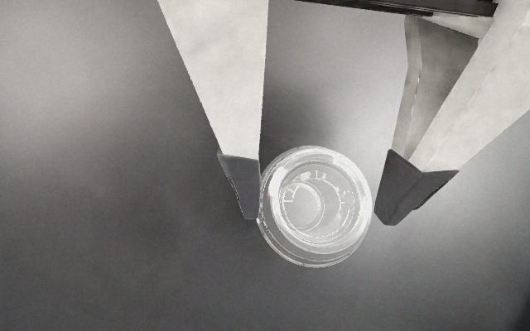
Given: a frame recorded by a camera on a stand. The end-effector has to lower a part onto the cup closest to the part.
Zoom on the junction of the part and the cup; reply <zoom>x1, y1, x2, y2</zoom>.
<zoom>210, 111, 430, 331</zoom>
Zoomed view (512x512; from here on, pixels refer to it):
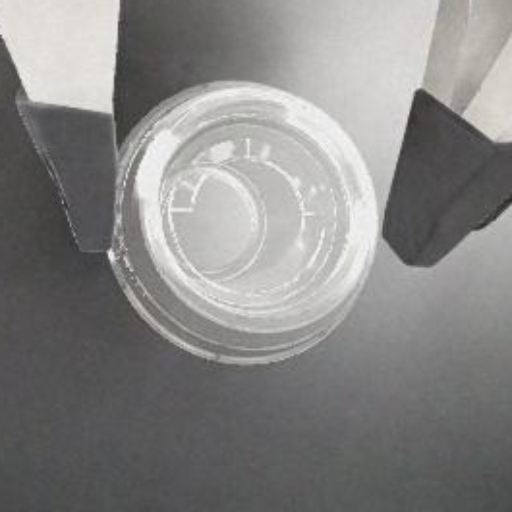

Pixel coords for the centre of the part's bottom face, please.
(241, 217)

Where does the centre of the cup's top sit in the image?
(263, 205)

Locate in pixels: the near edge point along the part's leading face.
(105, 258)

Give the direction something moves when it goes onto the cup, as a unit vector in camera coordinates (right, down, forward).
[-0.19, 0.20, 0.96]

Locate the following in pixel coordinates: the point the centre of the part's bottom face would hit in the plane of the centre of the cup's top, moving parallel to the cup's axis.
(234, 219)

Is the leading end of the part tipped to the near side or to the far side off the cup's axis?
far side

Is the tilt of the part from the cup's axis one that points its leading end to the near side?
no

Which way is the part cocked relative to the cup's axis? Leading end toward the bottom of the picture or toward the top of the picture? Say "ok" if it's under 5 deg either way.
ok

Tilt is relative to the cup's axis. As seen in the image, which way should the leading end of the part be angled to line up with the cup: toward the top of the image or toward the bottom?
top

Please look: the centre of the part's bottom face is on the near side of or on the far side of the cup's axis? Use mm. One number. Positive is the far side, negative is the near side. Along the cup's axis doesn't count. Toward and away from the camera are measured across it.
-5.9
